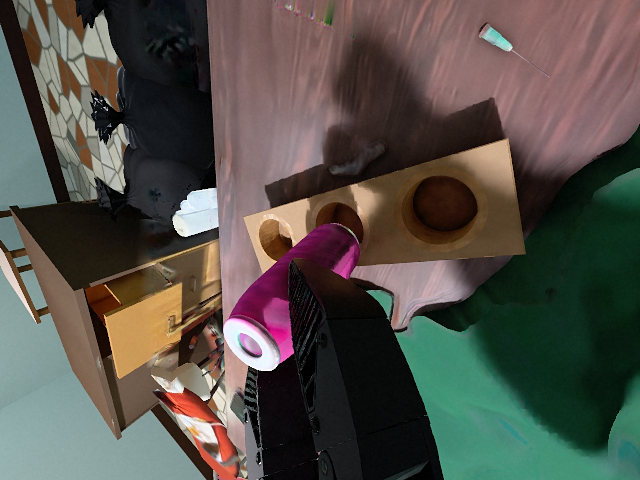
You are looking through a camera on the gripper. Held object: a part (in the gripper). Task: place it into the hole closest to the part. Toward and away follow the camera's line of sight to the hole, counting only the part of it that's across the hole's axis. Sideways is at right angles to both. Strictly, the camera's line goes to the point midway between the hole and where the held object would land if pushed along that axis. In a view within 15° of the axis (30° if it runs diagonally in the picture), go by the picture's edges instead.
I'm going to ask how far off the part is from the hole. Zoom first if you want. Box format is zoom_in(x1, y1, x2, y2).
zoom_in(160, 90, 450, 380)
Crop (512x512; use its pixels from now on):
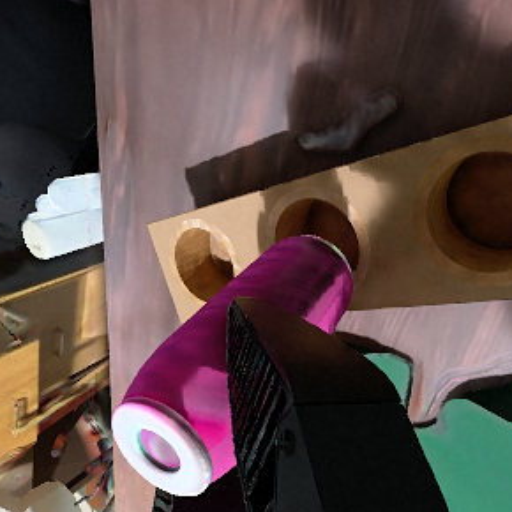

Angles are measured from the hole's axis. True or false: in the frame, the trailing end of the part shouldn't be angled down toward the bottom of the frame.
True

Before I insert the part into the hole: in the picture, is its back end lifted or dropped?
Dropped

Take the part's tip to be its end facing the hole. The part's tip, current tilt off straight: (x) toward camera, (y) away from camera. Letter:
y

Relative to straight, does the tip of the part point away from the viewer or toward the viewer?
away

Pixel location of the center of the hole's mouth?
(314,246)

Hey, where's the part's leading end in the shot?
(312,273)

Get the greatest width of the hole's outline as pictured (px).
97

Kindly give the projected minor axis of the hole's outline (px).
80

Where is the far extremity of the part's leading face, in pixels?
(283,290)

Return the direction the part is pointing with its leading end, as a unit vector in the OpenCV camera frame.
[0.43, -0.42, 0.80]

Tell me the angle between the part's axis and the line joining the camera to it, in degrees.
34.9

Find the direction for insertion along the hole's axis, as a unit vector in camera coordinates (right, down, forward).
[0.54, -0.30, 0.78]

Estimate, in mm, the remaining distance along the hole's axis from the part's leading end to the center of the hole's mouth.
11.9 mm

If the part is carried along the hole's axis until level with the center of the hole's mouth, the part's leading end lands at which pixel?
(325,265)

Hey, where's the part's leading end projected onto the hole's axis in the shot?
(301,253)
